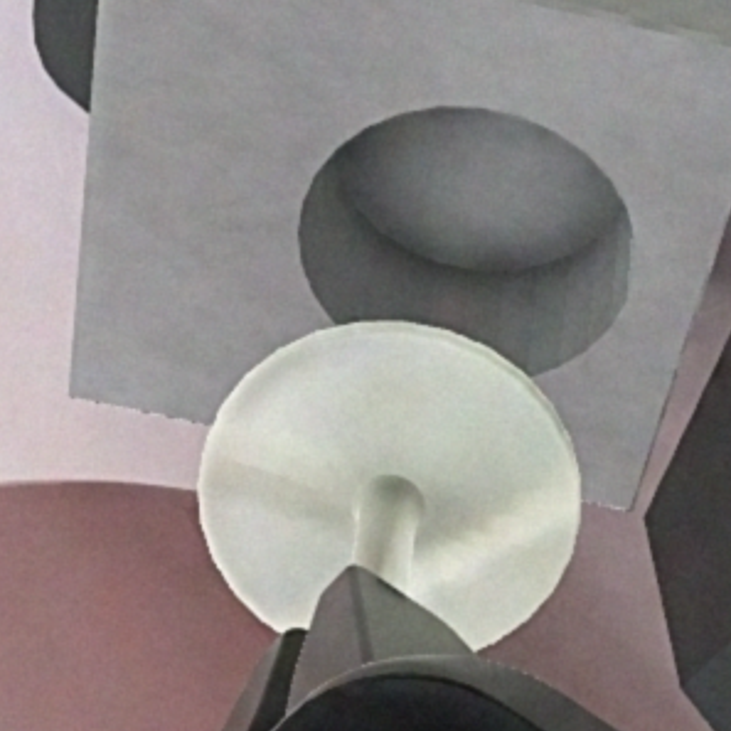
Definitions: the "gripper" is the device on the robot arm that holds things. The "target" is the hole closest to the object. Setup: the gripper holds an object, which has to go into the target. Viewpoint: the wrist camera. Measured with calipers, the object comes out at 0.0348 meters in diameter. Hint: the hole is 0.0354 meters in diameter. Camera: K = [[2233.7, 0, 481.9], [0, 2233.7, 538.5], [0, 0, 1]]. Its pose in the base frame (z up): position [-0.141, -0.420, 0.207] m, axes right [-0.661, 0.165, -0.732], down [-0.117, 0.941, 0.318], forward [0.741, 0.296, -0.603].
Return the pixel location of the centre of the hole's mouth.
(466, 252)
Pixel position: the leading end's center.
(390, 494)
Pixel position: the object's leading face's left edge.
(201, 463)
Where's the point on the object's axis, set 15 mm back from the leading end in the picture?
(379, 574)
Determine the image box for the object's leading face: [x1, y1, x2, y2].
[202, 319, 580, 656]
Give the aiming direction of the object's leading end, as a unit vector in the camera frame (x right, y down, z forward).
[0.03, -0.48, 0.88]
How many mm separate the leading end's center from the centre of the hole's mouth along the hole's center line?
39 mm
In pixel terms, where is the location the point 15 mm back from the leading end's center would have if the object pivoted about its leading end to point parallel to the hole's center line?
(369, 610)
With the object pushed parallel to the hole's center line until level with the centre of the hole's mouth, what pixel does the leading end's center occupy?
(436, 242)
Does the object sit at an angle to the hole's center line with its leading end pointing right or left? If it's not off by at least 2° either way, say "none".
none
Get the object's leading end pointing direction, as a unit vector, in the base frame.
[0.69, -0.18, -0.70]
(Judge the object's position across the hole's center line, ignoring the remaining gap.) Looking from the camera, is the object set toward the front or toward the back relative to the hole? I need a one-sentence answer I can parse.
It is set toward the front.
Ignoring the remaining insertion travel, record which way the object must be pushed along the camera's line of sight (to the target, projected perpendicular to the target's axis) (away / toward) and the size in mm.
Away, 1 mm
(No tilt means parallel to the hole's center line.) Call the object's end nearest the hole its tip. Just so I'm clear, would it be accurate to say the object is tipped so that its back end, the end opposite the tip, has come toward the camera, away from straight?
Yes
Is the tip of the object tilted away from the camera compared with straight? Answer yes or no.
yes
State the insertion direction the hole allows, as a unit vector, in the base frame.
[0.55, -0.41, -0.72]
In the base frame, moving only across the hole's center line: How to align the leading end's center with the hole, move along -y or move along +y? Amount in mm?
+y, 2 mm
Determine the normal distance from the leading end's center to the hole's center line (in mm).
3 mm
